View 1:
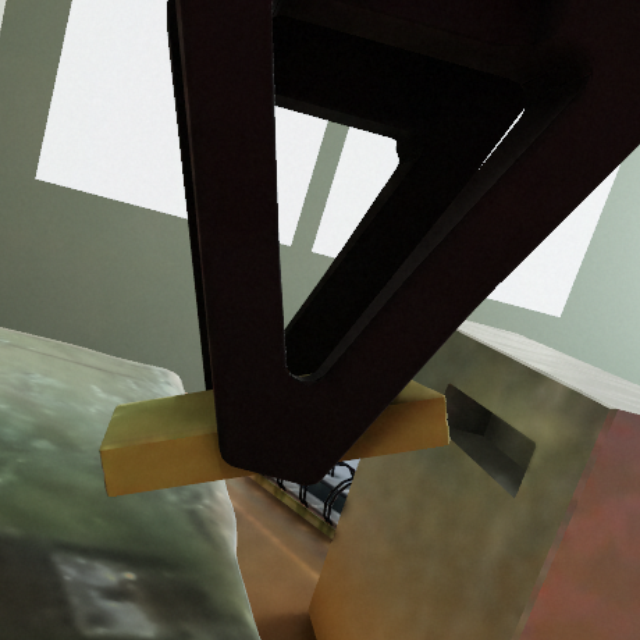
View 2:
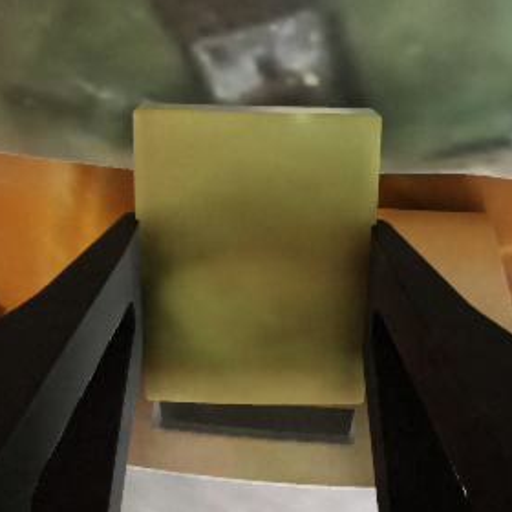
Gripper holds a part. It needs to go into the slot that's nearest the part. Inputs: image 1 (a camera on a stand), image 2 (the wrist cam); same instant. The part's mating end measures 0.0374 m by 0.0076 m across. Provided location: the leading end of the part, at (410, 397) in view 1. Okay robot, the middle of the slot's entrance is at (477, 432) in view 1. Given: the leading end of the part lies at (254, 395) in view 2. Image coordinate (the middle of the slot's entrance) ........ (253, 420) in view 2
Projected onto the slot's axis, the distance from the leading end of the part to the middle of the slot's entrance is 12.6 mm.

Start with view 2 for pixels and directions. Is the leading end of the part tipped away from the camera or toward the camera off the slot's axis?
Toward
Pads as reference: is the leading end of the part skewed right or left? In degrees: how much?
Right, 1°
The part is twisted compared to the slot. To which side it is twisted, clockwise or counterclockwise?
Counterclockwise
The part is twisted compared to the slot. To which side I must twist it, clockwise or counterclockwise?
Clockwise
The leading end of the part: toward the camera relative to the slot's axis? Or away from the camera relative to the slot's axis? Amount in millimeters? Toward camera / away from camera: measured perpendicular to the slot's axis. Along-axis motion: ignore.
Toward, 3 mm
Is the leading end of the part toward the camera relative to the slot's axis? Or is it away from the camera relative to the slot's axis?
Toward
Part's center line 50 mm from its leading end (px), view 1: (115, 442)
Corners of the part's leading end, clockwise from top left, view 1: (377, 361), (449, 393), (453, 444), (382, 399)
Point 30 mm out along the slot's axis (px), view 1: (305, 387)
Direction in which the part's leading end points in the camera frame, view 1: [0.99, -0.15, -0.03]
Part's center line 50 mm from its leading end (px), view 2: (258, 113)
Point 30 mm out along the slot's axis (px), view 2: (255, 320)
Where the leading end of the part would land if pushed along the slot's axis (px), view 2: (253, 432)
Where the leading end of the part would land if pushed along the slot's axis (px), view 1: (482, 415)
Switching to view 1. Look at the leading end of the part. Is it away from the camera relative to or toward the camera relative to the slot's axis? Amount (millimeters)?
0 mm
